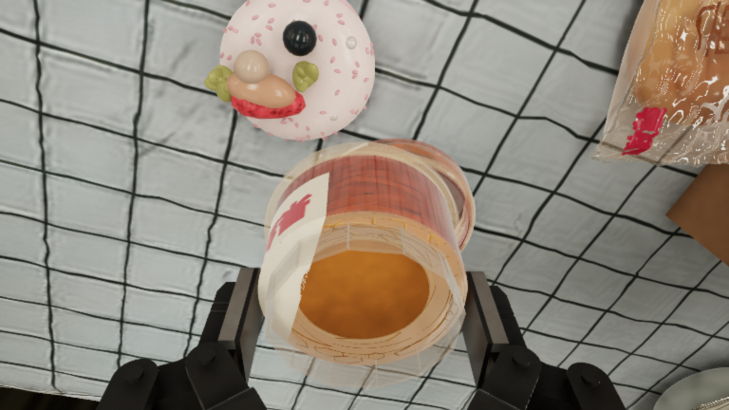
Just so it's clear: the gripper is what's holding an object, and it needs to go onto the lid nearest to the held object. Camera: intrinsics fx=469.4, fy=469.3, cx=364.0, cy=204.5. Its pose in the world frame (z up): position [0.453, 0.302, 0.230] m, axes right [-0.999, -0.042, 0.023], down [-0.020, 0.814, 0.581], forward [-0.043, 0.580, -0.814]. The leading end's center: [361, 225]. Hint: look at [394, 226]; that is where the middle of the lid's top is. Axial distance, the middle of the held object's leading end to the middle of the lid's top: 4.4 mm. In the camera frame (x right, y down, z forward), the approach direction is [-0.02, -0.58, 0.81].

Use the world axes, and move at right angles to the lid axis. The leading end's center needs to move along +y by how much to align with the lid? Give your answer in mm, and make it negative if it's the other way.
3.7
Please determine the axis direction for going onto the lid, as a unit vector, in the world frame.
[0.00, 0.00, -1.00]
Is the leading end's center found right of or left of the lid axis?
Left
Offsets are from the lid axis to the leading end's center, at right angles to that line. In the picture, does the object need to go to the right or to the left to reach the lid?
It needs to go to the right.
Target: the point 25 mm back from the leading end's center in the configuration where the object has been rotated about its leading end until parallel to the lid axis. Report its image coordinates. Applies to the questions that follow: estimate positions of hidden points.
[363, 264]
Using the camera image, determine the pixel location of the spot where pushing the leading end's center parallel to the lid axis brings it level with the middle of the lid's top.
[361, 219]
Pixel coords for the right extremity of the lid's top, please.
[476, 220]
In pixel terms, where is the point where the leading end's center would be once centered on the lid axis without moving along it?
[395, 232]
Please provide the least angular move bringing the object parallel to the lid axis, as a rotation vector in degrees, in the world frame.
[-3, 0, 0]
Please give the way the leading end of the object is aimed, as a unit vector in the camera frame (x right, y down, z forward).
[-0.02, -0.54, 0.84]
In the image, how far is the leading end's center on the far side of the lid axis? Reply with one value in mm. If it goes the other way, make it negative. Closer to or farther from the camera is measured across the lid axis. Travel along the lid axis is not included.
-5.5
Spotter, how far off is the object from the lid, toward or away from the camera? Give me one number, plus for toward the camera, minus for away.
+5.5 mm
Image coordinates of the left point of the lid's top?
[313, 232]
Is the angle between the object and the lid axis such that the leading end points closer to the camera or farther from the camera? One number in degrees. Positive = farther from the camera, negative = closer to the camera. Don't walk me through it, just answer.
3
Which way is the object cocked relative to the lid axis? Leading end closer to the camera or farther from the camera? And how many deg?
3 degrees farther
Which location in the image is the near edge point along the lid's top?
[391, 156]
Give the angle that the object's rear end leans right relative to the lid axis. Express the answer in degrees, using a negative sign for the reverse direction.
0
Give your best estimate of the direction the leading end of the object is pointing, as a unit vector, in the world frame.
[-0.01, 0.05, -1.00]
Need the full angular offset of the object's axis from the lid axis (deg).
3
